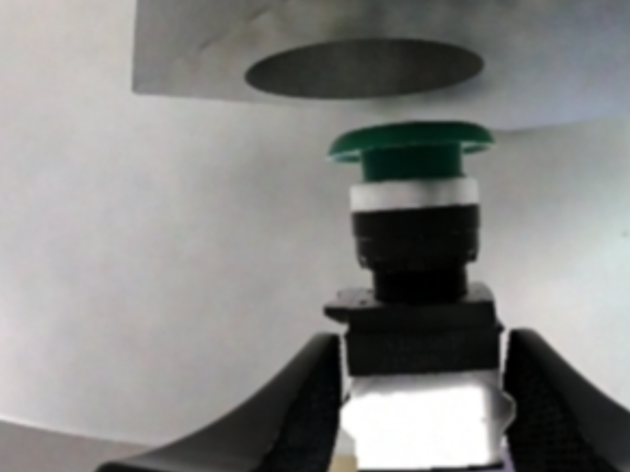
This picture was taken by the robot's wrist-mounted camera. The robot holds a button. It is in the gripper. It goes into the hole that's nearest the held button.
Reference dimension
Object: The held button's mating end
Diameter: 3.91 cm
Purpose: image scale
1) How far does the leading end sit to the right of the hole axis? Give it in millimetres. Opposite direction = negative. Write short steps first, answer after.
Leading end at x=411, y=128, hole at x=364, y=75
Gap along the axis ≈ 6.9 mm
Pushed straight in, it lands at x=409, y=99
Its miss has a component of 42.7 px to the right
Scale that way ≈ 4.86 px/mm
Offset = 42.7 / 4.86 = 8.8 mm
So: 8.8
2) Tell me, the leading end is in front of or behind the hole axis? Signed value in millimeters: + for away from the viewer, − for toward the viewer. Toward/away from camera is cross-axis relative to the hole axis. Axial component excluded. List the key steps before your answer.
Leading end at x=411, y=128, hole at x=364, y=75
Gap along the axis ≈ 6.9 mm
Pushed straight in, it lands at x=409, y=99
Its miss has a component of 26.2 px away from the viewer
Scale that way ≈ 1.03 px/mm
Offset = 26.2 / 1.03 = 25.4 mm
So: 25.4
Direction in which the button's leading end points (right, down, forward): [-0.06, -1.00, 0.03]
